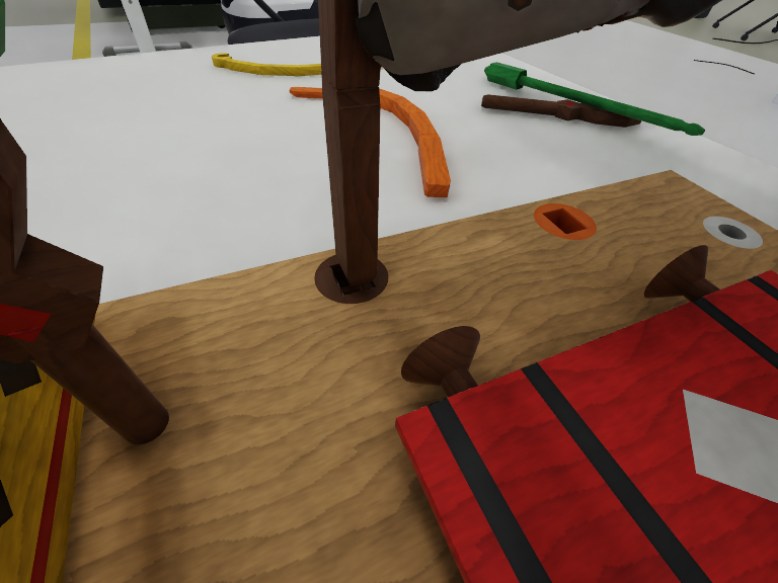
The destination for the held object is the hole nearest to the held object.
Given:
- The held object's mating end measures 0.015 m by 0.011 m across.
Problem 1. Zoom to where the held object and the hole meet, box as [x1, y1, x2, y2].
[260, 140, 490, 370]
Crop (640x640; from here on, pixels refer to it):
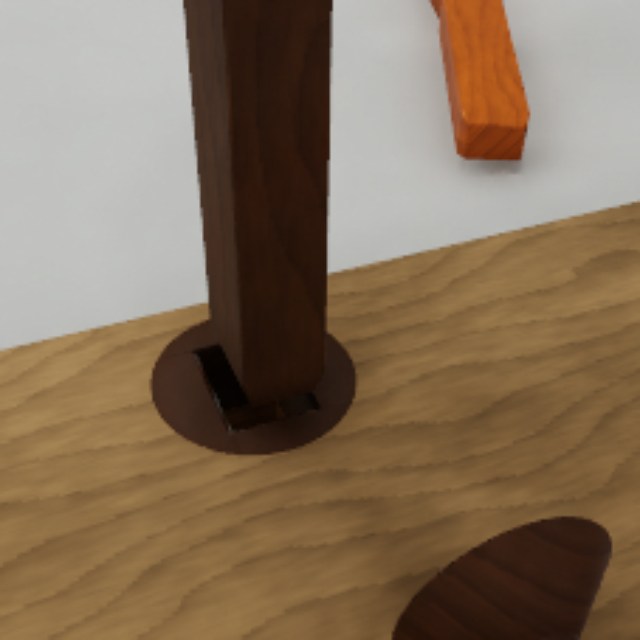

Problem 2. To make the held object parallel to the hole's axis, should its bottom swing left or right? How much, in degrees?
0 deg

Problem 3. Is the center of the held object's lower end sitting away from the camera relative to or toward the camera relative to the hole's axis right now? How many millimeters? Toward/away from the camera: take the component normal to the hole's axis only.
Toward, 0.7 mm

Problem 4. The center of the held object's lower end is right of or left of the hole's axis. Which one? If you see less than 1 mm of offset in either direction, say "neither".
Right

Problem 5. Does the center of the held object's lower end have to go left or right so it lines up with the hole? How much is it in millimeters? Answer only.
Left, 1.8 mm

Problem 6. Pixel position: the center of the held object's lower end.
(267, 370)

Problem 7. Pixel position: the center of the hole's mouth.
(254, 378)

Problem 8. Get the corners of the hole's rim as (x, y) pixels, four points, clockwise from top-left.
(195, 351), (275, 332), (315, 407), (230, 429)

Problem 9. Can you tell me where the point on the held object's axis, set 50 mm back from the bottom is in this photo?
(254, 4)

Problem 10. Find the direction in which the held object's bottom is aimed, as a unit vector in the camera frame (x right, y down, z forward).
[-0.04, 0.70, 0.71]

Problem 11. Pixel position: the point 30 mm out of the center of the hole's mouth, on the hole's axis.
(246, 195)

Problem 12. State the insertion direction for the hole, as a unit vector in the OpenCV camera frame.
[-0.04, 0.68, 0.73]

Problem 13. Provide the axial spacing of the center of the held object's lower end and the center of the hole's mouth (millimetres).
2.3 mm

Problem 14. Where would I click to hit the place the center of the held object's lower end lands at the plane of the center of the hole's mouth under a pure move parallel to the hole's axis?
(267, 382)

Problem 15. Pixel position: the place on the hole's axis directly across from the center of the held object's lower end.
(253, 366)
